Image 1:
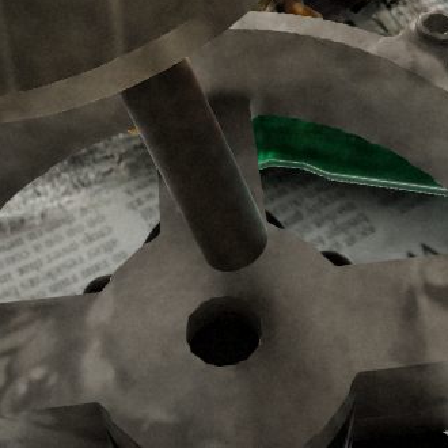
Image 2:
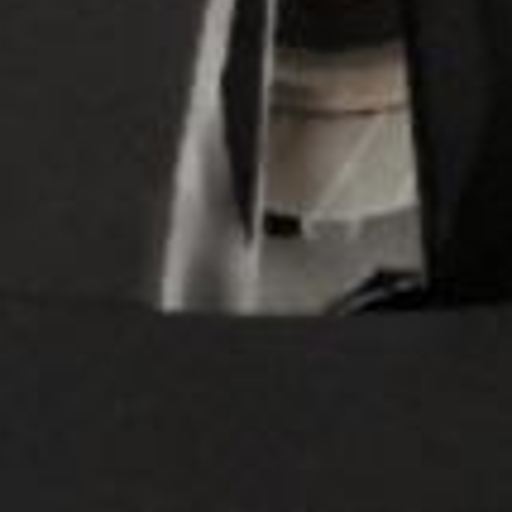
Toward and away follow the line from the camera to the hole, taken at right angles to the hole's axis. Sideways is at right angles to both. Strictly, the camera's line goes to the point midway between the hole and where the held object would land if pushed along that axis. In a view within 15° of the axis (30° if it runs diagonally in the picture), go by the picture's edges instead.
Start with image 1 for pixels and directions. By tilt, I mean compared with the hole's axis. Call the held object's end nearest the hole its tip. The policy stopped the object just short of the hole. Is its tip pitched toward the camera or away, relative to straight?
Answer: Its tip is pitched toward the camera.
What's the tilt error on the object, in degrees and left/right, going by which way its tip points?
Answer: 16° right
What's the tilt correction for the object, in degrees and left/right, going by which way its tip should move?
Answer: 16° left
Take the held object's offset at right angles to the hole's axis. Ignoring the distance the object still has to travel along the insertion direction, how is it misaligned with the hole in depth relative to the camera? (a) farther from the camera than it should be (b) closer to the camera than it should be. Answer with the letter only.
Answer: a
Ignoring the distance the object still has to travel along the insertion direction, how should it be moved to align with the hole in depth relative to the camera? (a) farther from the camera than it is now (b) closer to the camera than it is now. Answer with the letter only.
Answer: b
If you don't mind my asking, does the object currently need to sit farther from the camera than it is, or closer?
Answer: closer
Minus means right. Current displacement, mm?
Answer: -2.0 mm
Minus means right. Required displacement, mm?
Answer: 2.0 mm
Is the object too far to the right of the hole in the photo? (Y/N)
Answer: Y
